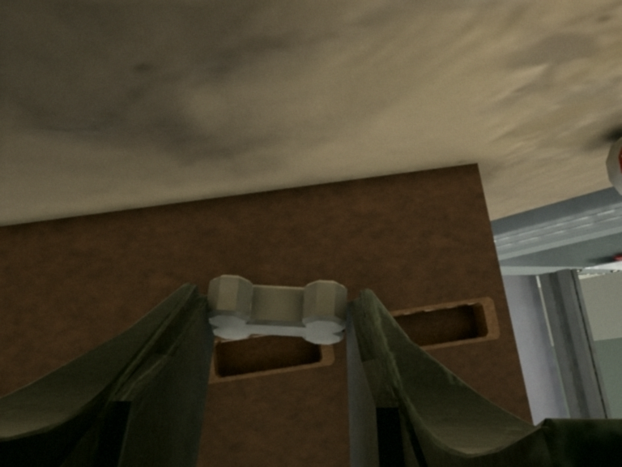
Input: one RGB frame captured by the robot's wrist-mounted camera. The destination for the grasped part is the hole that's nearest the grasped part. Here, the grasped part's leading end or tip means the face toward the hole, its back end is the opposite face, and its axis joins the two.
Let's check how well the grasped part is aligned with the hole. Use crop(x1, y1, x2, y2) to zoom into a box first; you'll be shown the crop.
crop(190, 240, 410, 460)
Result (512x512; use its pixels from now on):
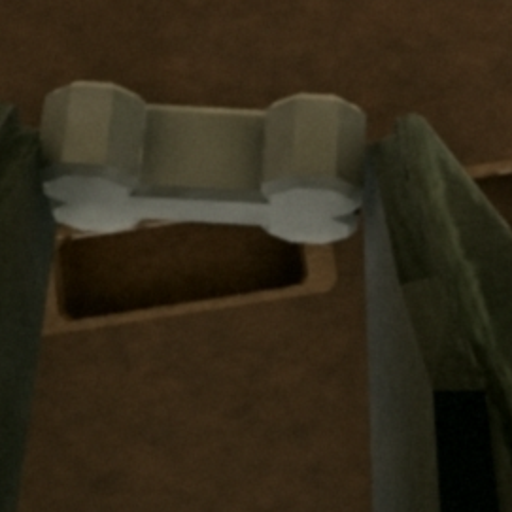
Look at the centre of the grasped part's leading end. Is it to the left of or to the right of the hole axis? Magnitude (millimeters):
Right, 3.5 mm
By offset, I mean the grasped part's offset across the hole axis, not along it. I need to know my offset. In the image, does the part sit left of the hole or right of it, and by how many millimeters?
Right of it, 3.5 mm
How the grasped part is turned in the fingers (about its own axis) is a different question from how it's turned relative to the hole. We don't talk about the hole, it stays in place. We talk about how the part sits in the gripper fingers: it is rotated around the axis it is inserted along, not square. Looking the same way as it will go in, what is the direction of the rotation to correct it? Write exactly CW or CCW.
CCW
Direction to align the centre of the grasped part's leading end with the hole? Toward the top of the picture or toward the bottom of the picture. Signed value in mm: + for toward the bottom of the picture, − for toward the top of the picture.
6.5
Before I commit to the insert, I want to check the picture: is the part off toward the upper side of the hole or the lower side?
It's off toward the upper side in the picture.
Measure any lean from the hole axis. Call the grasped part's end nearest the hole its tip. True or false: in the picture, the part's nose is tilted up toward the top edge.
False
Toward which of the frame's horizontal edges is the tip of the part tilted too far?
Toward the bottom edge
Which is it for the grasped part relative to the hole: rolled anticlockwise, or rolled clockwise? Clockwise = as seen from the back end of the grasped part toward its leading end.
Clockwise
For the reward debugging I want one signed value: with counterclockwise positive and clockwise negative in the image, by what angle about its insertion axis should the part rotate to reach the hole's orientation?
12.1°
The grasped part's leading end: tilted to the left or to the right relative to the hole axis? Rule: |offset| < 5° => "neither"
neither
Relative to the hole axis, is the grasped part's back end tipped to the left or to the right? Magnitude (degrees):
Left, 1.4°
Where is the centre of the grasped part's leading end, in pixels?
[205, 195]
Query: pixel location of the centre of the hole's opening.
[179, 261]
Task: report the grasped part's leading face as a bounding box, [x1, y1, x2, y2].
[64, 144, 343, 247]
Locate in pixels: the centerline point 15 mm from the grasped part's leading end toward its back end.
[202, 139]
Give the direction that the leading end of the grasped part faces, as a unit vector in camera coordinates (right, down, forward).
[-0.02, 0.49, 0.87]
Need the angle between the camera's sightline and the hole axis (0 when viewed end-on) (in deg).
1.5°
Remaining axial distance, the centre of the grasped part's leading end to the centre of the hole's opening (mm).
Hard to tell when looking along the axis: roughly 33 to 53 mm. A side view would settle it.
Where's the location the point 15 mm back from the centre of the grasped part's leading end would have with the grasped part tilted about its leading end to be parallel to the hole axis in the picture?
[205, 186]
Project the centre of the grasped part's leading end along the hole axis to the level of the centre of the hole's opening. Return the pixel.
[206, 211]
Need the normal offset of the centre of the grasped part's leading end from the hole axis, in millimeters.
7.3 mm
